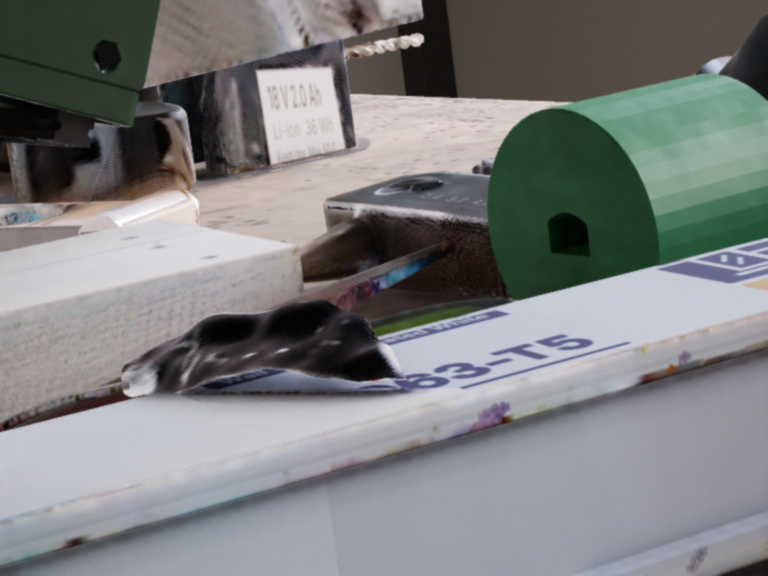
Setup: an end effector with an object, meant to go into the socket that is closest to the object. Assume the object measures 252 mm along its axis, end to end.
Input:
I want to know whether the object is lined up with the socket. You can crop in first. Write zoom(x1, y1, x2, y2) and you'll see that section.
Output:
zoom(280, 80, 610, 410)
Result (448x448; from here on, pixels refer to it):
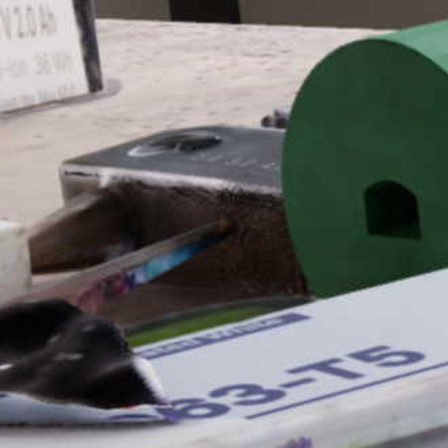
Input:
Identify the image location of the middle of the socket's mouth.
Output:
[391, 208]
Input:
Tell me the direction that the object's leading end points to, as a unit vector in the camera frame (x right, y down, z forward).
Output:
[0.76, -0.34, 0.55]
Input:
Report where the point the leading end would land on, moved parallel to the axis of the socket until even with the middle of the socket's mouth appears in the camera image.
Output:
[359, 190]
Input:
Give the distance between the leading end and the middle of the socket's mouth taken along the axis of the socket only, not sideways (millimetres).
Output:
29 mm
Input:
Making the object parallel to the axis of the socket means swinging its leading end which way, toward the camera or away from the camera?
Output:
away
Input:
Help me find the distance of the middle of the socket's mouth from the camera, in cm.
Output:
54.8 cm
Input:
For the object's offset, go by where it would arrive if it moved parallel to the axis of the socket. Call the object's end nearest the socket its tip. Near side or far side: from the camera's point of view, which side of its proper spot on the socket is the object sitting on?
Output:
Far side
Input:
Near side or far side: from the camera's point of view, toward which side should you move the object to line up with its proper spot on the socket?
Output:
Near side
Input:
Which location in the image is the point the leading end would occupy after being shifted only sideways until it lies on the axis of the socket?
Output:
[264, 243]
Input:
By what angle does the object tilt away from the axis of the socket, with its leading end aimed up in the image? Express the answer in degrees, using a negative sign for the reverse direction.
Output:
7
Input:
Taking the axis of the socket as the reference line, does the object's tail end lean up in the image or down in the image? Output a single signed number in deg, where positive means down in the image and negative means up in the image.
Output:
7
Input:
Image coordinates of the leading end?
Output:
[232, 223]
